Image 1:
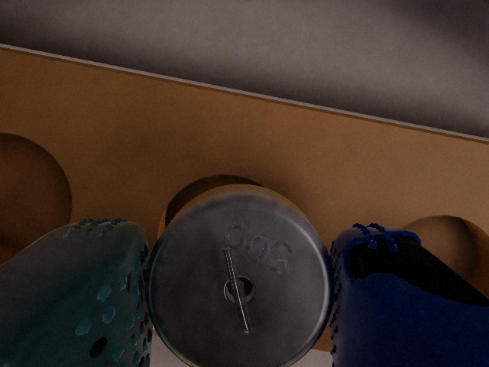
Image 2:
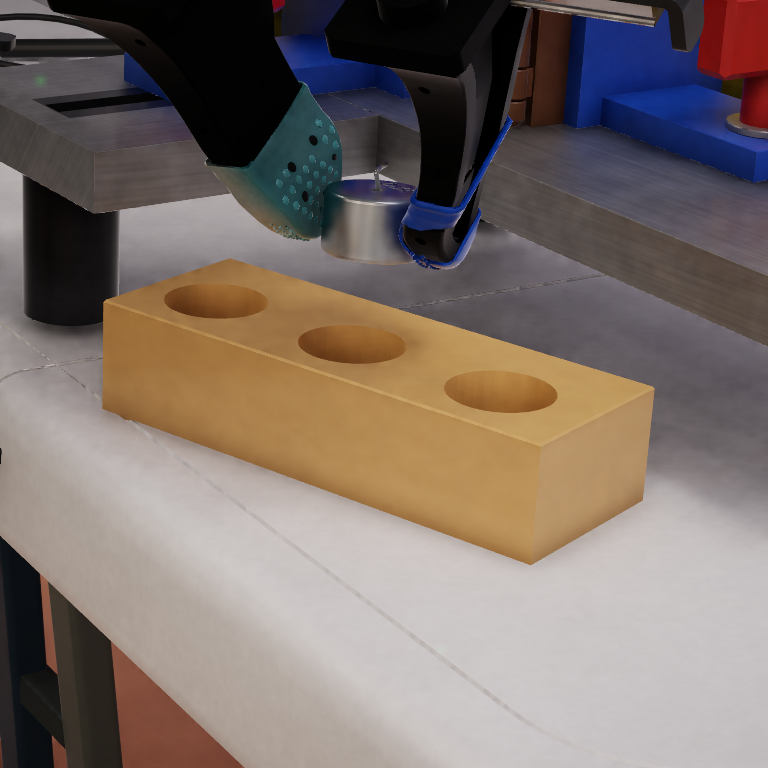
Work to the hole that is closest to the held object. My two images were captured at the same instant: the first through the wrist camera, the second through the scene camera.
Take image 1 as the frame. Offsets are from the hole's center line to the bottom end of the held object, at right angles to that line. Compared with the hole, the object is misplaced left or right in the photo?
Right
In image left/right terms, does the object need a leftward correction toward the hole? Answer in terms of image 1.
Yes
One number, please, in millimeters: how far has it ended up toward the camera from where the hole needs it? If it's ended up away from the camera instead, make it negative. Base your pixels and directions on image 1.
+3 mm
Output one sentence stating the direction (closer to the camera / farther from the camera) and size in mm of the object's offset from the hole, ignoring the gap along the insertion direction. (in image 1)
The object is 3 mm closer to the camera.
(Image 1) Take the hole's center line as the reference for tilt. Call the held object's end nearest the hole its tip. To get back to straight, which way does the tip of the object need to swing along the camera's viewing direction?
Toward the camera
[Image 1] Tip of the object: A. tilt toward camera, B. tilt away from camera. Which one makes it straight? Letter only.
A
